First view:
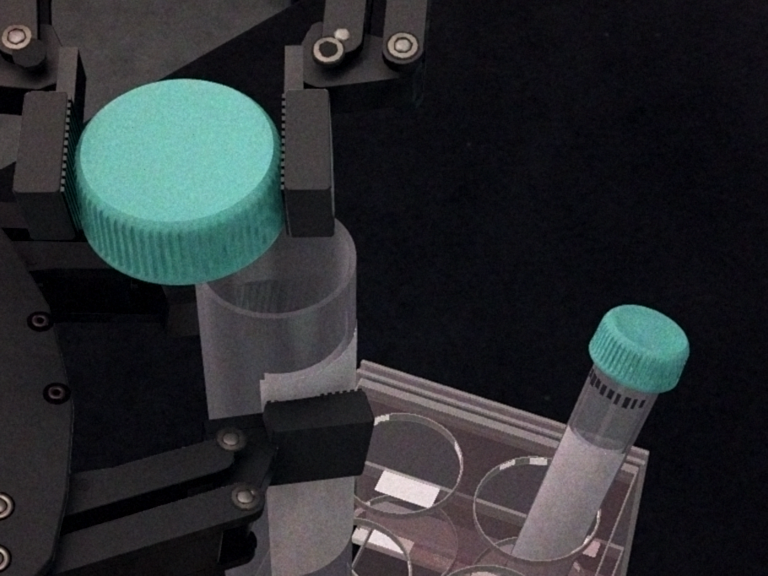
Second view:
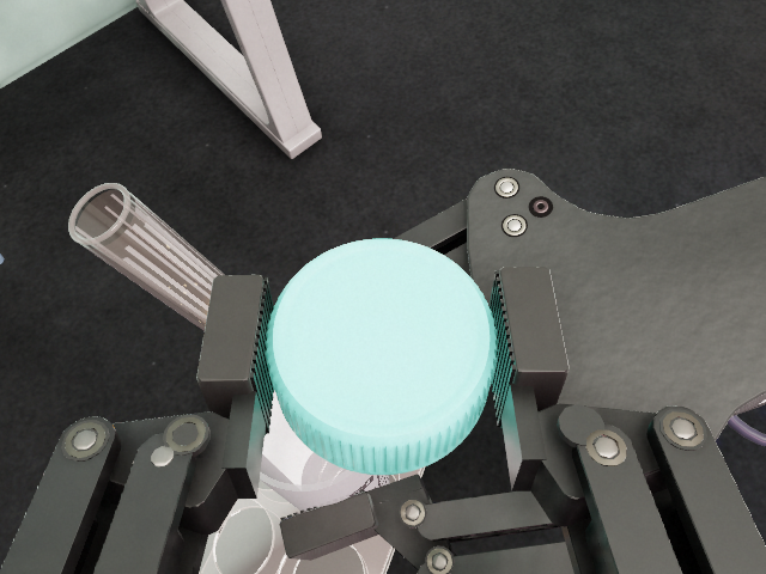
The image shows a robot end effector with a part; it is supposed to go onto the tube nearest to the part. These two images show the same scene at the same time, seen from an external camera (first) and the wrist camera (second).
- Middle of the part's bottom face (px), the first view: [185, 205]
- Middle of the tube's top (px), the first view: [274, 256]
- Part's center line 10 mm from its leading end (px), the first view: [179, 164]
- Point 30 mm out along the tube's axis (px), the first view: [267, 129]
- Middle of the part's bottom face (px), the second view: [382, 367]
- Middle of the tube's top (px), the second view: [305, 410]
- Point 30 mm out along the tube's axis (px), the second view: [278, 354]
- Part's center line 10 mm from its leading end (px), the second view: [381, 341]
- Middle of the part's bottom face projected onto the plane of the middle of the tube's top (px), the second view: [384, 394]
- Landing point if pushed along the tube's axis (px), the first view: [191, 268]
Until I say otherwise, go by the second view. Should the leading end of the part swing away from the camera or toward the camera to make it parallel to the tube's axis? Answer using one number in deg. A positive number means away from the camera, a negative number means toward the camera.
3
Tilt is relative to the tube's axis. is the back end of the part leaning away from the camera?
yes
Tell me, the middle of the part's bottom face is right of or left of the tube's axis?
Right
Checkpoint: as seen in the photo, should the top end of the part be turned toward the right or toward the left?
left
